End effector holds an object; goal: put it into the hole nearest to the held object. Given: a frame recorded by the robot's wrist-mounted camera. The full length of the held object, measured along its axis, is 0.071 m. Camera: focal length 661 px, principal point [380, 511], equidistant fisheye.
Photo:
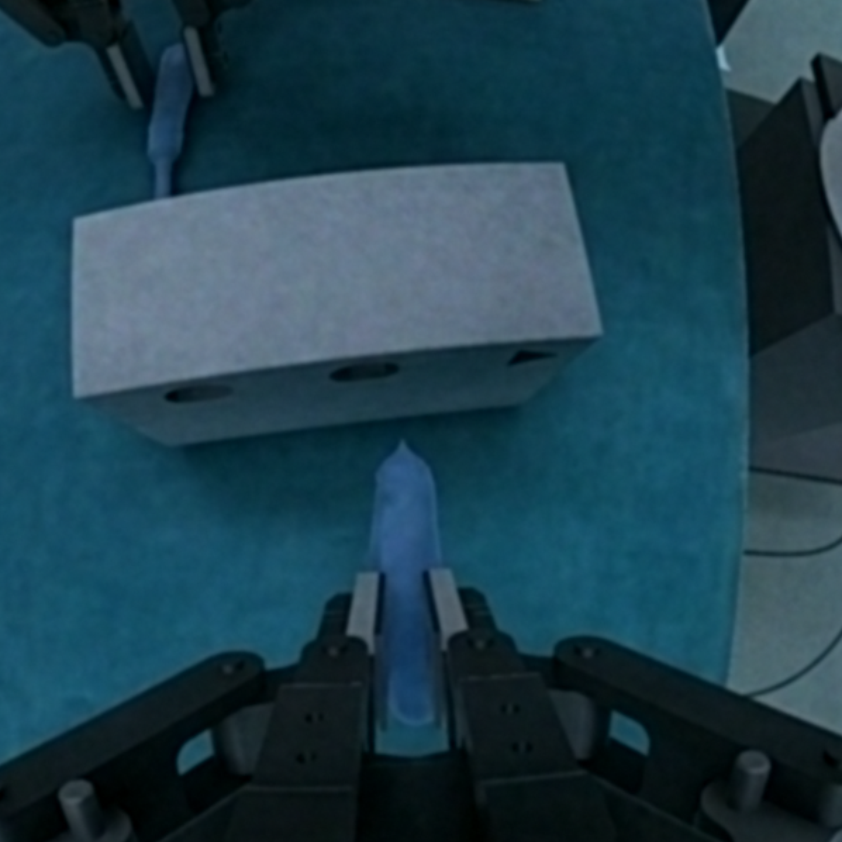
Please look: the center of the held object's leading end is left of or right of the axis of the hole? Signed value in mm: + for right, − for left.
7.2
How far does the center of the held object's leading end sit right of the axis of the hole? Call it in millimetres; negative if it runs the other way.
7.2
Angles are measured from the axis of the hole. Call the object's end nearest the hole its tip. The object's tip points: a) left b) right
b
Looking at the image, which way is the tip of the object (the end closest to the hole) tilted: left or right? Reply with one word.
right
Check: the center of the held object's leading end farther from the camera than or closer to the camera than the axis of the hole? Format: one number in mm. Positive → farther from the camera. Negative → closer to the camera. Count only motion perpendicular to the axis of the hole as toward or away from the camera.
0.3
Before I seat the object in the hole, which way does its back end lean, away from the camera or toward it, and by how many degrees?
Toward the camera, by 9 degrees.
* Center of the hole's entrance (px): [365, 372]
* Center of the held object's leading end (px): [402, 438]
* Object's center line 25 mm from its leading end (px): [404, 536]
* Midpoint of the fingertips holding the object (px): [406, 620]
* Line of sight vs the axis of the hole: 75 degrees
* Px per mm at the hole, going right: 3.9
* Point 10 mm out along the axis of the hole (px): [370, 410]
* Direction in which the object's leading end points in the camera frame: [-0.01, -0.98, 0.19]
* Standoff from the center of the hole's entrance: 18.3 mm
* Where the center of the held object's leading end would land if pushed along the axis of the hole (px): [393, 369]
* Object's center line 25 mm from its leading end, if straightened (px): [414, 536]
